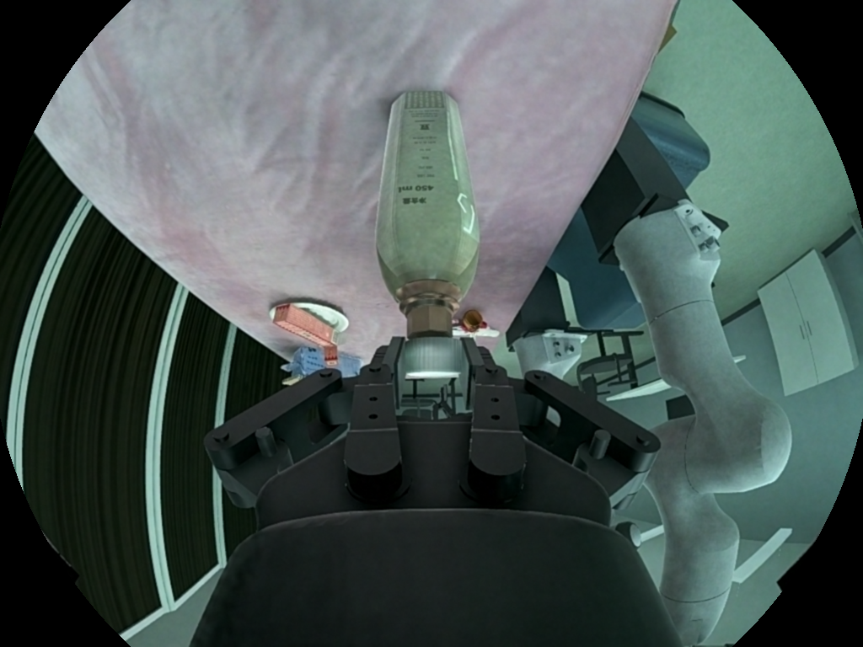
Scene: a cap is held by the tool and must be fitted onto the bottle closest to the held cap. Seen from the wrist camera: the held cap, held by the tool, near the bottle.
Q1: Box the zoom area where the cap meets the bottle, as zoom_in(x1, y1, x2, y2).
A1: zoom_in(370, 300, 470, 400)
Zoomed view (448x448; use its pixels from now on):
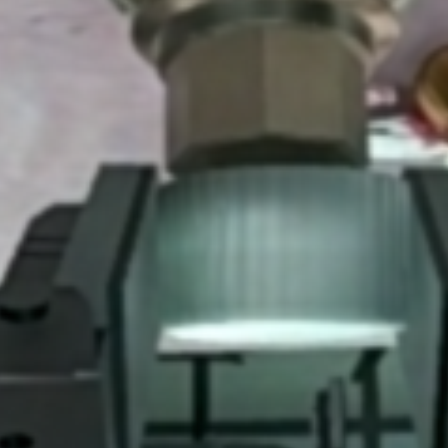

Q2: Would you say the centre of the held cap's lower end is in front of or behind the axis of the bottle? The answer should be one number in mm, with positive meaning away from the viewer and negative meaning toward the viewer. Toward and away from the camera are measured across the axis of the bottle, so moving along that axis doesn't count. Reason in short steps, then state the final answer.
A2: Leading end at (283, 188), bottle at (268, 168)
Gap along the axis ≈ 2.6 mm
Pushed straight on, it lands at (282, 167)
Its miss has a component of 0.8 px toward the viewer
Scale that way ≈ 2.96 px/mm
Offset = 0.8 / 2.96 = 0.3 mm
=> -0.3

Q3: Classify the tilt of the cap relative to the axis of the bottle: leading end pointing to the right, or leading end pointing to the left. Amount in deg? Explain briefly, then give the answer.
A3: Leading end at (283, 188)
10 mm back along its center line: (284, 277)
If it were straight, that would be at (285, 274)
The difference has a component of 1.0 px to the left
At about 9.0 px/mm, that's 1.0 / 9.0 = 0.1 mm
Its tail end leans asin(0.1 / 10) = 1° that way, so its leading end points to the right
=> Right, 1 degree

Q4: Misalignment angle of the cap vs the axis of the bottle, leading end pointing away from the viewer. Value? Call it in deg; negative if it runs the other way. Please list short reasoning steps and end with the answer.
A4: If it were straight, the cap would be seen about 71° from end-on
It's seen about 80° from end-on
Its tail end leans 80 - 71 = 9° away from the viewer, so its leading end points toward the viewer
=> -9
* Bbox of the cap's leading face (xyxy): [156, 164, 410, 209]
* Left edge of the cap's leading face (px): (156, 190)
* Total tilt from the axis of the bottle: 9 degrees
